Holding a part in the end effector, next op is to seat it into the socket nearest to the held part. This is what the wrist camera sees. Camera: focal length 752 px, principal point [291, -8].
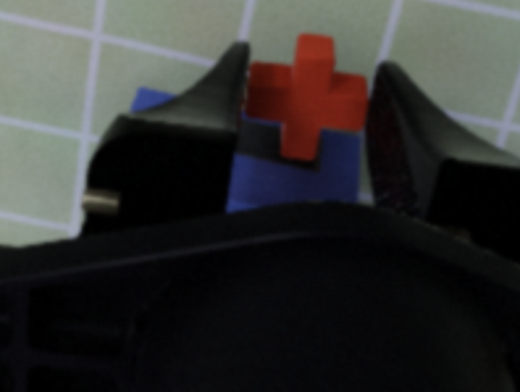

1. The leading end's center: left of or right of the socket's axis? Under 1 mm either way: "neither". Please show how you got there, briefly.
Leading end at [297, 146], socket at [261, 140]
Gap along the axis ≈ 8.2 mm
Pushed straight in, it lands at [291, 165]
Its miss has a component of 36.0 px right
Scale that way ≈ 3.47 px/mm
Offset = 36.0 / 3.47 = 10.4 mm
Answer: right
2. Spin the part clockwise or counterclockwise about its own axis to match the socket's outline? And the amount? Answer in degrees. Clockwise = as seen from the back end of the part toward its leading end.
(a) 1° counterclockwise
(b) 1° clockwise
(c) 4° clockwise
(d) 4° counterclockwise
c
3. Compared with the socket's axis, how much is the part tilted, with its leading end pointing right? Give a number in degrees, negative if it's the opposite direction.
5
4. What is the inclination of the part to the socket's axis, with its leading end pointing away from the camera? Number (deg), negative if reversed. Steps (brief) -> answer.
Leading end at [297, 146]
30 mm back along its center line: [315, 55]
If it were straight, that would be at [322, 67]
The difference has a component of 11.6 px farther from the camera
At about 2.49 px/mm, that's 11.6 / 2.49 = 4.7 mm
Its back end leans asin(4.7 / 30) = 9° that way, so its leading end points closer to the camera
Answer: -9
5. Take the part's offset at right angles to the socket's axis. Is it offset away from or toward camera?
Toward
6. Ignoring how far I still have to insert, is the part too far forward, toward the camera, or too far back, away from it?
It's too far forward.
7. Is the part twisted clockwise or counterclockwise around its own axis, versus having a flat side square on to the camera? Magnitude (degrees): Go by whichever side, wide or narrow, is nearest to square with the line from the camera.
counterclockwise, 6°
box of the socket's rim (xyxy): [201, 112, 318, 170]
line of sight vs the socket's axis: 43°
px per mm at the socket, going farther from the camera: 2.5
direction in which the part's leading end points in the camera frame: [-0.15, 0.89, 0.44]
